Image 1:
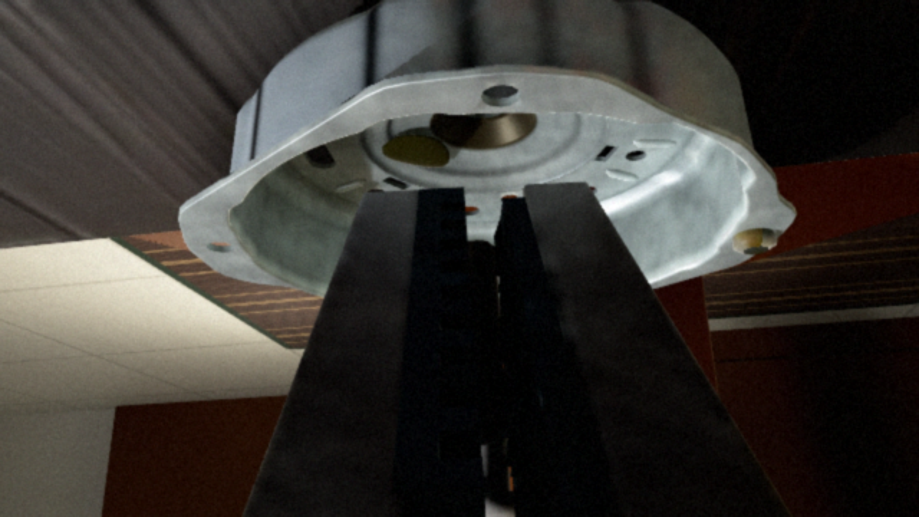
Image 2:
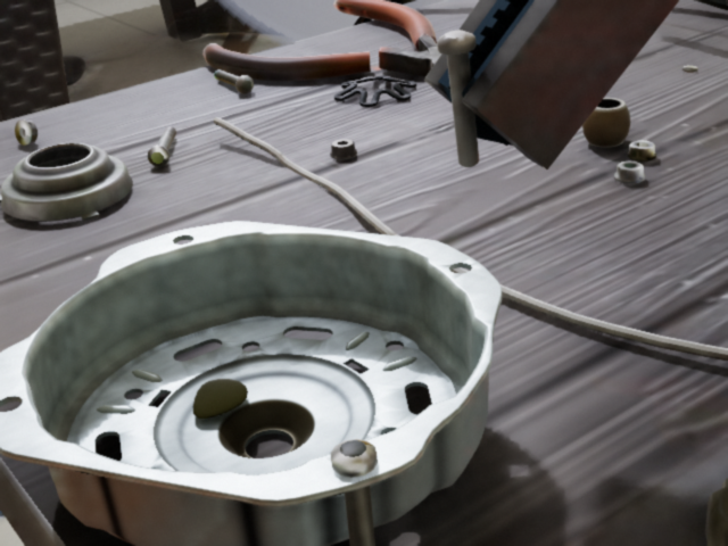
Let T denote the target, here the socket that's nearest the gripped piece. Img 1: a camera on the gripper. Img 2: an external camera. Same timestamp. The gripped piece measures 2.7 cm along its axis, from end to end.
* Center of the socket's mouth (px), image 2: (460, 268)
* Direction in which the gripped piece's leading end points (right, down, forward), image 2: [0.15, 0.84, 0.53]
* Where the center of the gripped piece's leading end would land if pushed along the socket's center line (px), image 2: (471, 255)
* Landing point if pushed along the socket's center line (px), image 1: (470, 73)
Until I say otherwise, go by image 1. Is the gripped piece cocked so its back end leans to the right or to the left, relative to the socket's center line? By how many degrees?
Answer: Right, 1 degree
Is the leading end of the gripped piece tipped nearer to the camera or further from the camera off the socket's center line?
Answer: Nearer
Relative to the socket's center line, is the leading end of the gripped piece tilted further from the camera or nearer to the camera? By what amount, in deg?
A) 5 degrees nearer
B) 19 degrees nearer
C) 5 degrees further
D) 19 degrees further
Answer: A
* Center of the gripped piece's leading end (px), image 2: (469, 164)
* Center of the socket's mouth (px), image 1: (501, 96)
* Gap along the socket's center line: 20.8 mm
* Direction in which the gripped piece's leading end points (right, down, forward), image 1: [-0.04, -0.96, 0.27]
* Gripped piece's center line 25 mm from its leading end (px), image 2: (456, 46)
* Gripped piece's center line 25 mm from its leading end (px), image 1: (488, 494)
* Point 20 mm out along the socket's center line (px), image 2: (457, 179)
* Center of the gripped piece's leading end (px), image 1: (475, 244)
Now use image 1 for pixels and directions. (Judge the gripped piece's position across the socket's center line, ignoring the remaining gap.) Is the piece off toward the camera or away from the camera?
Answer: toward the camera
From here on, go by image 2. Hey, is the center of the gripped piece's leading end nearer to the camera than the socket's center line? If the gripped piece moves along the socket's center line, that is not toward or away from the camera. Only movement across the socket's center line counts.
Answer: No
